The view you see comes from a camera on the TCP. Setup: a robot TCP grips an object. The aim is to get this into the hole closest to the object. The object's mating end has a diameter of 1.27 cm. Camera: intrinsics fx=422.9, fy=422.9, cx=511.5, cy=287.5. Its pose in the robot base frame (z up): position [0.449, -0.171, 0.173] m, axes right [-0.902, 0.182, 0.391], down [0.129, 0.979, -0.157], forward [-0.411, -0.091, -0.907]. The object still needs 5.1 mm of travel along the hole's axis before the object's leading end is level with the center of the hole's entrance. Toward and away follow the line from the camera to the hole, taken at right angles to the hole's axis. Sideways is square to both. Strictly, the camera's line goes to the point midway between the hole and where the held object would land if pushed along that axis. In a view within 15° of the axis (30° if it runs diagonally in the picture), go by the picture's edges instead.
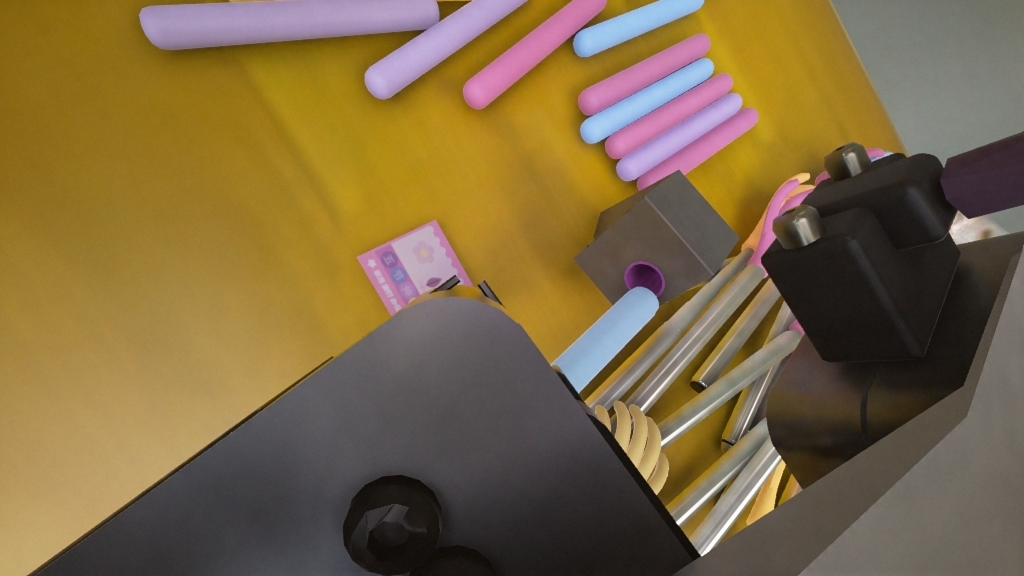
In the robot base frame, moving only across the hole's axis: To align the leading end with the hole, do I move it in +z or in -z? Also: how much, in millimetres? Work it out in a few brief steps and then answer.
Move right ≈ -4.9 mm, along [-0.48, 0.79, 0.39]
Move away from the camera ≈ -1.7 mm, along [0.07, 0.48, -0.88]
z: -4.9 × 0.39 + -1.7 × -0.88 = -0.4 mm
Answer: -z, 0.4 mm
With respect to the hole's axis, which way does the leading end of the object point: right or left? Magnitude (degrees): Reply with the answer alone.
right, 3°
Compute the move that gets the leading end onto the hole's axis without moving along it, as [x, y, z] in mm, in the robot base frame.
[2.2, -4.7, -0.4]
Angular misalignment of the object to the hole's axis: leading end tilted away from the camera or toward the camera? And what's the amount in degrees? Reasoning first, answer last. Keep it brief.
If it were straight, the object would be seen about 37° from end-on
It's seen about 54° from end-on
Its rear end leans 54 - 37 = 17° away from the camera, so its leading end points toward the camera
Answer: toward, 17°
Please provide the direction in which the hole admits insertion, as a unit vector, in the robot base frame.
[-0.88, -0.39, -0.28]
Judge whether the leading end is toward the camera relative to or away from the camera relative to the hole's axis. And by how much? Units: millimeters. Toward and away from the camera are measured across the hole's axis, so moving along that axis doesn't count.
away, 1.7 mm
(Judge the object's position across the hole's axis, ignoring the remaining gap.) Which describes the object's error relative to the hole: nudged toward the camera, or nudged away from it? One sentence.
It's nudged away from the camera.
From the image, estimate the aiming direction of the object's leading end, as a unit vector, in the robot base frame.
[-0.88, -0.47, 0.01]
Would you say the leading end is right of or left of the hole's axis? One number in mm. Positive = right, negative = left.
4.9
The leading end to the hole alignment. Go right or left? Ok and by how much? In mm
left, 4.9 mm
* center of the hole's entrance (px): [644, 280]
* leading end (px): [646, 298]
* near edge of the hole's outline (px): [654, 268]
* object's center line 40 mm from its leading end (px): [576, 367]
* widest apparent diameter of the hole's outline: 38 px
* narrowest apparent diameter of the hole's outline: 30 px
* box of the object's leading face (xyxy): [632, 285, 660, 310]
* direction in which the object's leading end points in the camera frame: [0.72, -0.57, 0.40]
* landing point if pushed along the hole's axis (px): [651, 291]
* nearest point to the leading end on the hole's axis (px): [638, 286]
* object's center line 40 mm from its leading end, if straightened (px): [595, 357]
